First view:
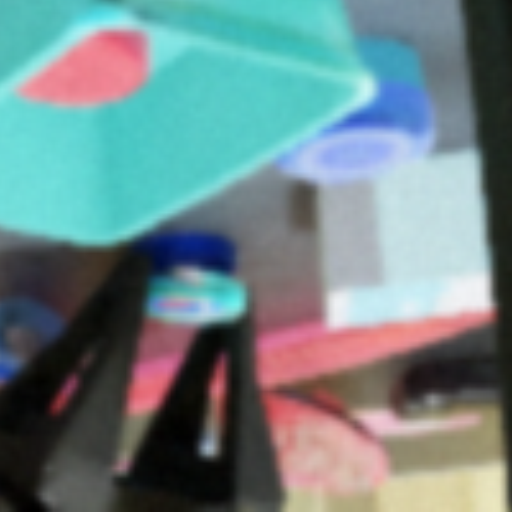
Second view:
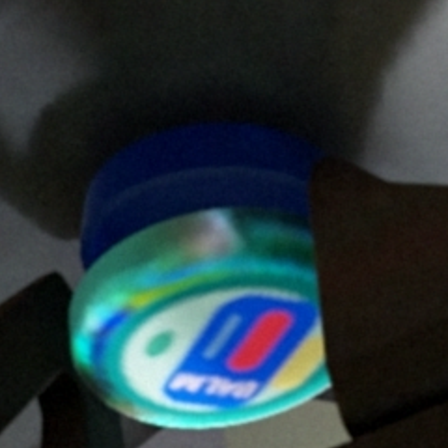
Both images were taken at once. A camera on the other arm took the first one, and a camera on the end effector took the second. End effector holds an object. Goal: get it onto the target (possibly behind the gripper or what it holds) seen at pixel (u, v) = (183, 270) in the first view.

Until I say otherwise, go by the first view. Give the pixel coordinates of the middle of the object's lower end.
x=188, y=289

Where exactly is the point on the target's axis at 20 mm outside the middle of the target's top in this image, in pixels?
x=184, y=326

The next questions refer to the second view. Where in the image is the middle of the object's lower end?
x=219, y=310

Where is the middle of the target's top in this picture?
x=219, y=255

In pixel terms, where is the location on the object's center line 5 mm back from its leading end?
x=226, y=342

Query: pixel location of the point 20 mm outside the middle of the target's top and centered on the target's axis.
x=226, y=397

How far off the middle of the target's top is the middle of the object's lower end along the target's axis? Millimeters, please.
7 mm

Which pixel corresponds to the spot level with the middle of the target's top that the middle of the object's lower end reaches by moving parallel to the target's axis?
x=217, y=263

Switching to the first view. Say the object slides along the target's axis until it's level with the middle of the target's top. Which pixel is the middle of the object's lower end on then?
x=188, y=269

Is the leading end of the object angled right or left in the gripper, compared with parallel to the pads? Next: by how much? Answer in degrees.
Can't tell exactly from this view: probably between 40° left and 22° right. A closer look or another angle would help.

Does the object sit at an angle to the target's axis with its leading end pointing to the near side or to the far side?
Far side

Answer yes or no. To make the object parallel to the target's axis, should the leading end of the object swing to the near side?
Yes

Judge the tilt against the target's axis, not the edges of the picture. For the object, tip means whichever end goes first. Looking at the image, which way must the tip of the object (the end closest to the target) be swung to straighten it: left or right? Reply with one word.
left
